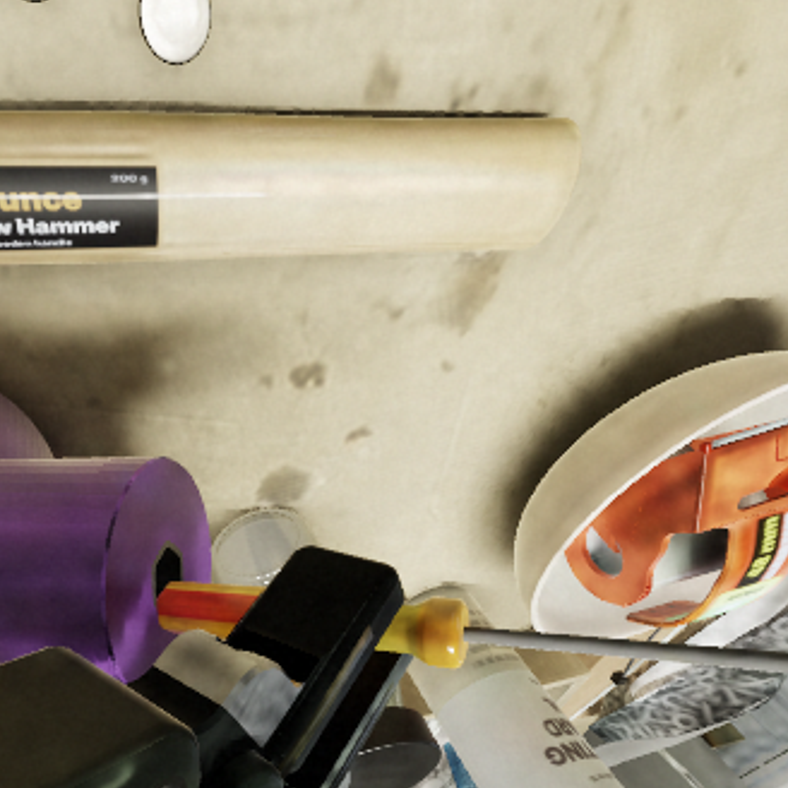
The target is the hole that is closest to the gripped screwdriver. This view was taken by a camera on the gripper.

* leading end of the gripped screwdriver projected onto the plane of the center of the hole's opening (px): [163, 606]
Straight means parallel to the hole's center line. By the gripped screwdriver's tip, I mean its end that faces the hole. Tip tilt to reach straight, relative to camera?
14° toward the camera.
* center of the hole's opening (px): [168, 578]
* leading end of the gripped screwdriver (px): [170, 607]
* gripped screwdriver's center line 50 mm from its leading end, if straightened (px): [406, 629]
